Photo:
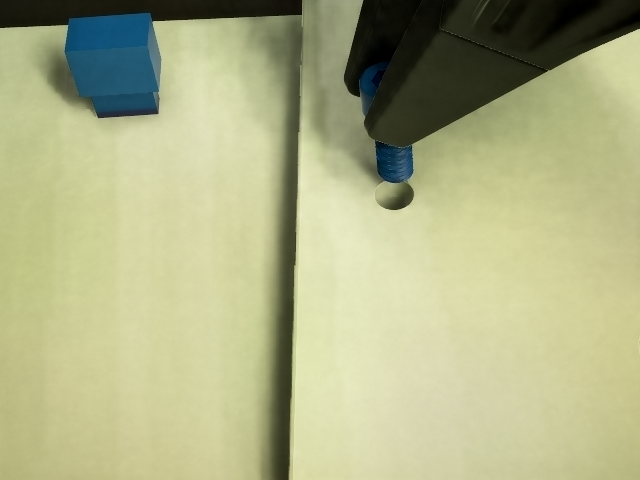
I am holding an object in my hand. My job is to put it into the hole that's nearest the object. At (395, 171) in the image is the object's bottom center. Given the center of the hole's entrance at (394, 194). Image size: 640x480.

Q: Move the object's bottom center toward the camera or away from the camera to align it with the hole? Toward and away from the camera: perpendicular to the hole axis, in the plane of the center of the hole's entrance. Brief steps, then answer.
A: Bottom at (395, 171), hole at (394, 194)
Gap along the axis ≈ 3.5 mm
Pushed straight in, it lands at (395, 180)
Its miss has a component of 13.4 px away from the camera
Scale that way ≈ 3.32 px/mm
Offset = 13.4 / 3.32 = 4.0 mm
Final answer: toward
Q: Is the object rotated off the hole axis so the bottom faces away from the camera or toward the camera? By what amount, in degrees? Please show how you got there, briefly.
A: If it were straight, the object would be seen about 40° from end-on
It's seen about 44° from end-on
Its rear end leans 44 - 40 = 4° away from the camera, so its bottom points toward the camera
Final answer: toward, 4°
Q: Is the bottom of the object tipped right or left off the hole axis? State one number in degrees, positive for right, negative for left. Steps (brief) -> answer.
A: Bottom at (395, 171)
10 mm back along its center line: (393, 140)
If it were straight, that would be at (394, 142)
The difference has a component of 1.4 px left
At about 4.42 px/mm, that's 1.4 / 4.42 = 0.3 mm
Its rear end leans asin(0.3 / 10) = 2° that way, so its bottom points right
Final answer: +2
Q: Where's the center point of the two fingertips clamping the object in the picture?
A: (377, 121)
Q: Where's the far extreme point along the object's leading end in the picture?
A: (395, 158)
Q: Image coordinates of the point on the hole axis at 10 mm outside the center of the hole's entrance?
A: (393, 166)
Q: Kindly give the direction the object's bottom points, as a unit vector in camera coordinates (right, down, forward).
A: [0.10, 0.65, 0.75]
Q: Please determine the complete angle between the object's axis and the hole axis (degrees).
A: 5°
